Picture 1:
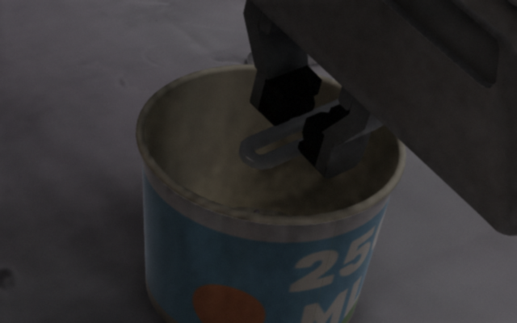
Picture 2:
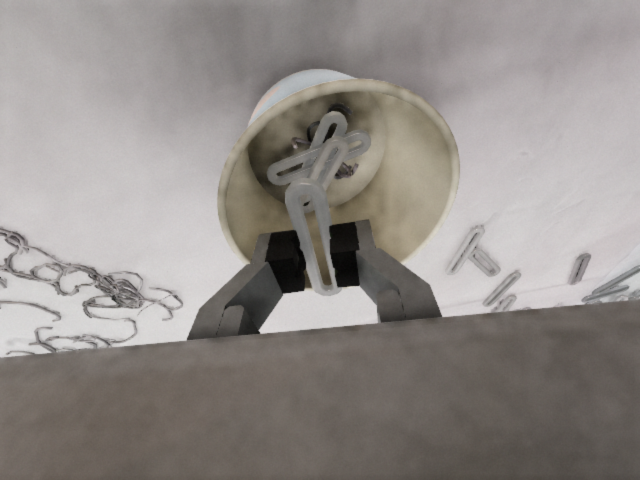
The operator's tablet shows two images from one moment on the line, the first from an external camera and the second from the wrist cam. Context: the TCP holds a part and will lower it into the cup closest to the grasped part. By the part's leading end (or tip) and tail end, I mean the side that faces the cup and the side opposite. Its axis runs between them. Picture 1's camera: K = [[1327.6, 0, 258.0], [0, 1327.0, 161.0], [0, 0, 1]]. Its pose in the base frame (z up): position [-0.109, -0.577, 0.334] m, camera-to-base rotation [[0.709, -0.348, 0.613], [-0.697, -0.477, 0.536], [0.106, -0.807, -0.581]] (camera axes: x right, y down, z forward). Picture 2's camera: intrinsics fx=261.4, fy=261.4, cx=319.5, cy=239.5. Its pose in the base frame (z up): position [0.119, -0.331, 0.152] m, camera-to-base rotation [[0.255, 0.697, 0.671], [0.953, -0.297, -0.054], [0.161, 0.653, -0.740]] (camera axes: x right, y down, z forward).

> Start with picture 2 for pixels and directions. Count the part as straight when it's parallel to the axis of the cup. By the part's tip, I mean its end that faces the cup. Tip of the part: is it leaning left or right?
Right.

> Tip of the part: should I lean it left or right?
Left.

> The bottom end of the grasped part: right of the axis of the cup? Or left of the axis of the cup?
left

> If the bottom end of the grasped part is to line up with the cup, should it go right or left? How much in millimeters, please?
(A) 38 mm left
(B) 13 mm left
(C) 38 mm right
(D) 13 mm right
D
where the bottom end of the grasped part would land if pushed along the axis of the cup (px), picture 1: (307, 147)
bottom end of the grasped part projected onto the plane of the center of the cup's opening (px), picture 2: (316, 234)
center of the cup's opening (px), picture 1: (272, 135)
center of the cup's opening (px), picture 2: (343, 217)
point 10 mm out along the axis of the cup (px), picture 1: (275, 111)
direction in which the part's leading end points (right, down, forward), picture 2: [0.01, -0.66, 0.75]

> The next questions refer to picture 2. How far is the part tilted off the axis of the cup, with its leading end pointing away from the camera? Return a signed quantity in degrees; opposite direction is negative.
3

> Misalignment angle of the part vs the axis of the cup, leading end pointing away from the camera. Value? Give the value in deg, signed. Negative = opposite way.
3

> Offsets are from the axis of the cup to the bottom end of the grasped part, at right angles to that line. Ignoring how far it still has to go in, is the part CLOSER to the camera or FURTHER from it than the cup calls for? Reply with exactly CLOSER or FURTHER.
FURTHER

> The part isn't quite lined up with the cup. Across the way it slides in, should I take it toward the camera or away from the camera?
toward
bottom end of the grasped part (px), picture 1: (309, 134)
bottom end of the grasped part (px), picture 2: (318, 244)

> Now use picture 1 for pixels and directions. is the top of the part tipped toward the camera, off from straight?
yes
